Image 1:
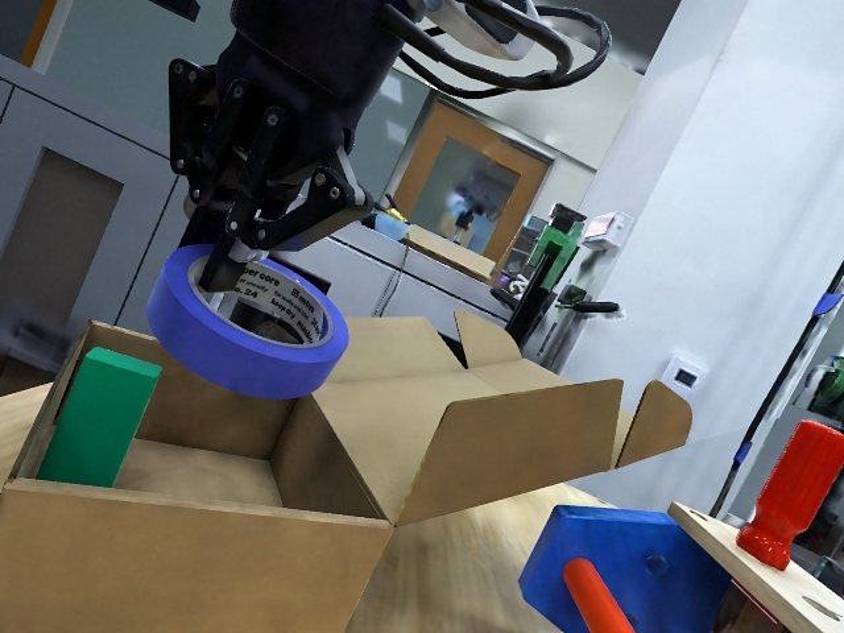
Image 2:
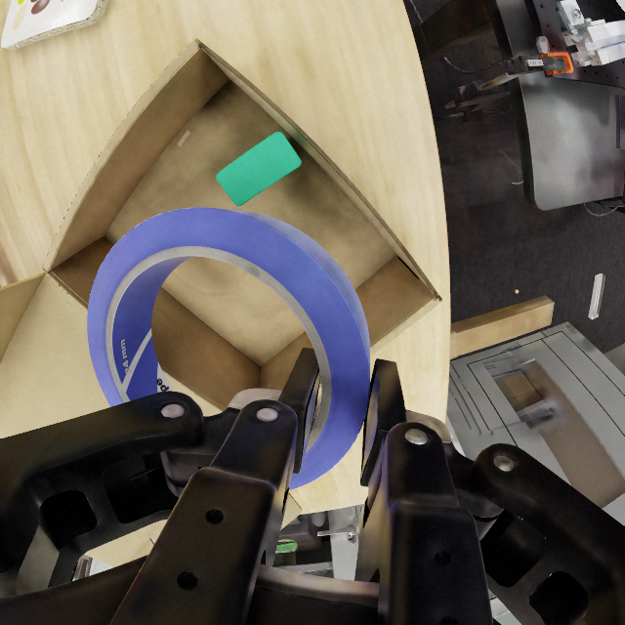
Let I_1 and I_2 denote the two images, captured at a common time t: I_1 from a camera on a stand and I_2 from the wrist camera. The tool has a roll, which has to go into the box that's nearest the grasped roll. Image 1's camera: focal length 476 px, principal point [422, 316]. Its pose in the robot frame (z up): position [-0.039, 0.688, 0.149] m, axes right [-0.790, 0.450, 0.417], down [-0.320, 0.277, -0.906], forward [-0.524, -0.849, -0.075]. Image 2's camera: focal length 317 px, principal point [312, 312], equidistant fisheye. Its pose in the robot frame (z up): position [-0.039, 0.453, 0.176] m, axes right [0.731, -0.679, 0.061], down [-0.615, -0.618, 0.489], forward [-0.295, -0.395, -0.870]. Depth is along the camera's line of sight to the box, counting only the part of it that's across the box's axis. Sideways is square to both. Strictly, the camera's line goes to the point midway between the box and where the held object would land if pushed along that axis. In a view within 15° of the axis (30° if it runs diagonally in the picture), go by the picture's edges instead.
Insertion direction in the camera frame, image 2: [-0.06, -0.49, 0.87]
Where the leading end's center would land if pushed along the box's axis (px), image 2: [244, 300]
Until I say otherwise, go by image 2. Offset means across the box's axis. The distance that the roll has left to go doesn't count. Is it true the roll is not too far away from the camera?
No
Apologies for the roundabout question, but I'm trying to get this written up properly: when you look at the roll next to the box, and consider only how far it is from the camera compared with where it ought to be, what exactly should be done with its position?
Move it closer to the camera
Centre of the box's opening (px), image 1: [219, 410]
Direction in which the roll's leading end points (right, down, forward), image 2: [0.16, -0.27, 0.95]
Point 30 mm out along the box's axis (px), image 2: [208, 309]
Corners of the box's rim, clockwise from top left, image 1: [87, 324], [305, 382], [389, 520], [11, 476]
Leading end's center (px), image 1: [246, 333]
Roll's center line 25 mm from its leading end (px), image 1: [265, 299]
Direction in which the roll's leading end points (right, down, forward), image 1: [-0.54, 0.77, 0.34]
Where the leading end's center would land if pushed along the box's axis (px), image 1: [219, 398]
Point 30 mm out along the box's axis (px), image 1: [241, 360]
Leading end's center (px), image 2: [231, 349]
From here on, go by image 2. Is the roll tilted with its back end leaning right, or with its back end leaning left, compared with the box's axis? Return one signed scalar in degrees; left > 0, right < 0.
17.0
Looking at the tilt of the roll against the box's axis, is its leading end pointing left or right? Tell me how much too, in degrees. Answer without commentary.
Right, 17.0°
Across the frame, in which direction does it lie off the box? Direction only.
right
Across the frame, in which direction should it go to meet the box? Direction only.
left
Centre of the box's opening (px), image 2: [222, 278]
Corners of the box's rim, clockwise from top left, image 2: [202, 44], [437, 294], [253, 430], [46, 273]
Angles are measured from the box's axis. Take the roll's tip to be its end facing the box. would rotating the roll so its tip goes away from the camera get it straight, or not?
no
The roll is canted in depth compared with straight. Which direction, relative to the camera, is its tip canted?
Away from the camera
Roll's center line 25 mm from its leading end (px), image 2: [201, 379]
